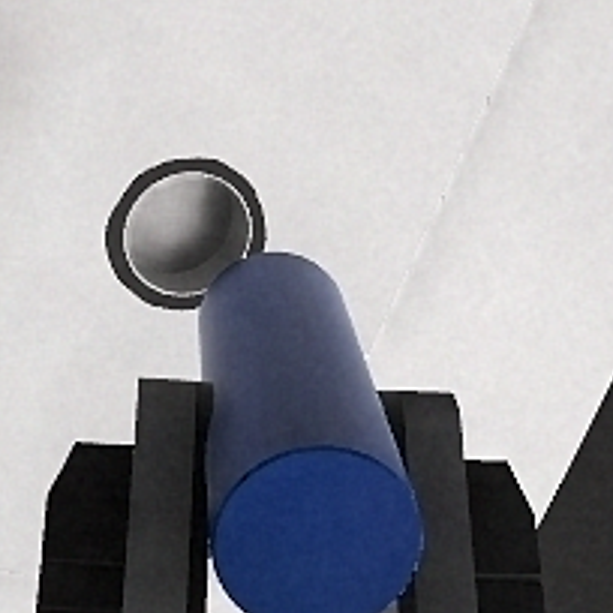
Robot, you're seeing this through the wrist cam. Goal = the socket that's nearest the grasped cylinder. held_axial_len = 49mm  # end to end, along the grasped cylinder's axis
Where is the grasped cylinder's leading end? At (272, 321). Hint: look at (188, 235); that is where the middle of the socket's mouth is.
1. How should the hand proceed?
Swing the grasped cylinder's back end 14 deg to the right and 3 deg toward the bottom of the picture, pivoting on its leading end. Move the grasped cylinder 1 mm to the right and 3 mm toward the bottom of the picture. Then slide it straight in.
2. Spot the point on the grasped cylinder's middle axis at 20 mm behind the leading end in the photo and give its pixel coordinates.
(287, 393)
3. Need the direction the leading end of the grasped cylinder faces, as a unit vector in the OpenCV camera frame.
[-0.07, -0.33, 0.94]
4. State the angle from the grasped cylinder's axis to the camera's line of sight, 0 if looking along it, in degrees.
20
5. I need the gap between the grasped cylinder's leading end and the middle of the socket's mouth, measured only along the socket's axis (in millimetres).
40
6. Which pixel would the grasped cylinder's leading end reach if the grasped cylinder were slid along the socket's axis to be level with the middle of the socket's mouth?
(181, 211)
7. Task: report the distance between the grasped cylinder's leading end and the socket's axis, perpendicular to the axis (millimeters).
3
